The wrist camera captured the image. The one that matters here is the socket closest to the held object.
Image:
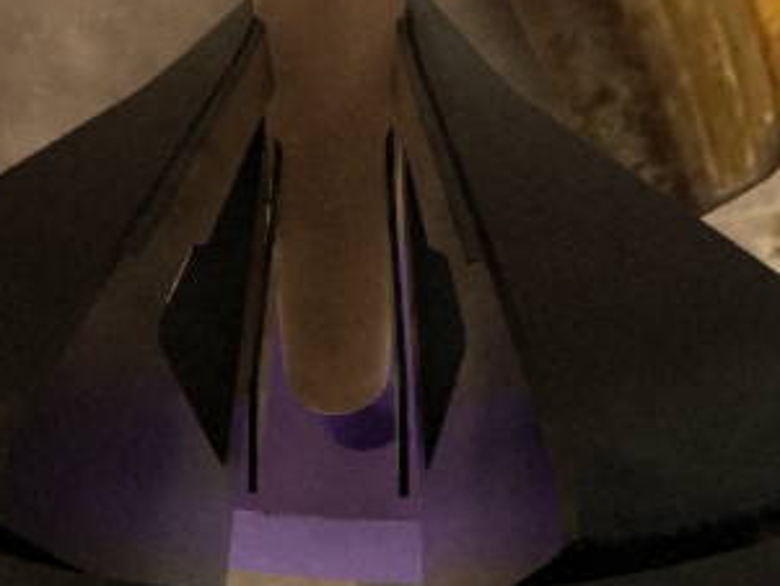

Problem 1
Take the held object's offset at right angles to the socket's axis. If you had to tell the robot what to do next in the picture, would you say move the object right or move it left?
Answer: I'd say move it right.
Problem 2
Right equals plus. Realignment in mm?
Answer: 4 mm
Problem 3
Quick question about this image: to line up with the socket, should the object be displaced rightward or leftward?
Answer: It should be displaced rightward.
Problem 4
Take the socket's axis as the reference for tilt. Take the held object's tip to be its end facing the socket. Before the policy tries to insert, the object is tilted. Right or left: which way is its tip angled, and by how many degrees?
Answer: Left, 8 degrees
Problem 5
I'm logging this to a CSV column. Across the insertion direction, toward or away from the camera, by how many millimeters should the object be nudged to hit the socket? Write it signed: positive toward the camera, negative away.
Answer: -10
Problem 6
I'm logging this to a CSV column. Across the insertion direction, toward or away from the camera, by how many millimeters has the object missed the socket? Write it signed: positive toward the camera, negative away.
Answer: 10
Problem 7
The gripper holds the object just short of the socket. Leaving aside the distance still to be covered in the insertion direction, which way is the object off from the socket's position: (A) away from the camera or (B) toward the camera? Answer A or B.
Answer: B
